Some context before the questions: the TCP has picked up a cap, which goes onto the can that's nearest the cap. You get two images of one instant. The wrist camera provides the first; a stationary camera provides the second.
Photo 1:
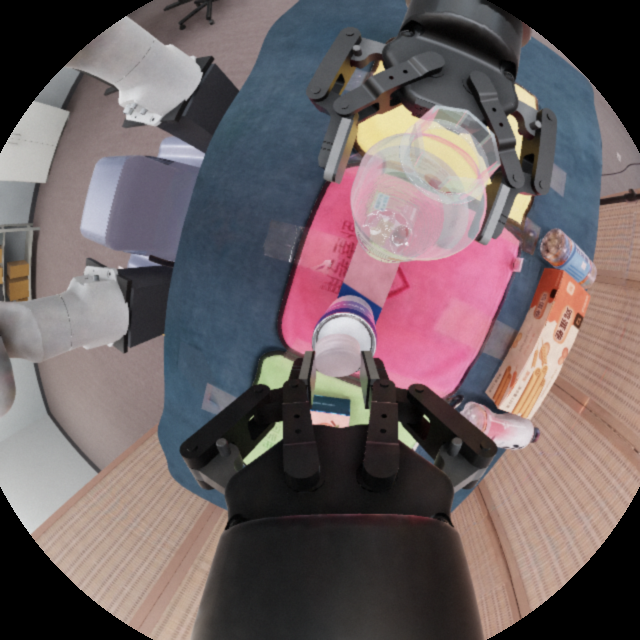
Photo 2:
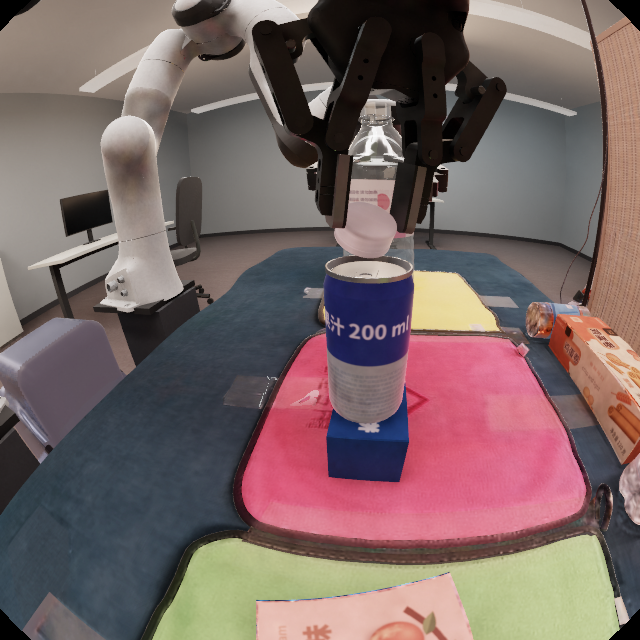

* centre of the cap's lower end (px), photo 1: (337, 348)
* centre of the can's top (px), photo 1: (343, 343)
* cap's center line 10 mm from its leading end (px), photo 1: (337, 359)
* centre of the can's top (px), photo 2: (369, 268)
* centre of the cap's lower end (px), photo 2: (362, 238)
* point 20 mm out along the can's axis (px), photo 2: (369, 234)
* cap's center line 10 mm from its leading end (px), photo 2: (367, 224)
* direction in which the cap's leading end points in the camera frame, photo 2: [-0.17, 0.54, 0.82]
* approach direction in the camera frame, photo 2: [0.05, 0.90, 0.44]
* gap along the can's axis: 17.9 mm
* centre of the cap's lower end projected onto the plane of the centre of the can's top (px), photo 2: (362, 268)
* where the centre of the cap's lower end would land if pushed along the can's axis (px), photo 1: (339, 341)
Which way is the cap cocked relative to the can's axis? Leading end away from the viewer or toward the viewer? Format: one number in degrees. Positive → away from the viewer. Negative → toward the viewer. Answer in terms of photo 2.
29
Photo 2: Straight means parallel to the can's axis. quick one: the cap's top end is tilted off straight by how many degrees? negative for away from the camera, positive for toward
+29°
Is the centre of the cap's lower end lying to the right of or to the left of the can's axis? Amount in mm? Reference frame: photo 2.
3.9 mm left
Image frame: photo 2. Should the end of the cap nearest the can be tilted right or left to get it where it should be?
right
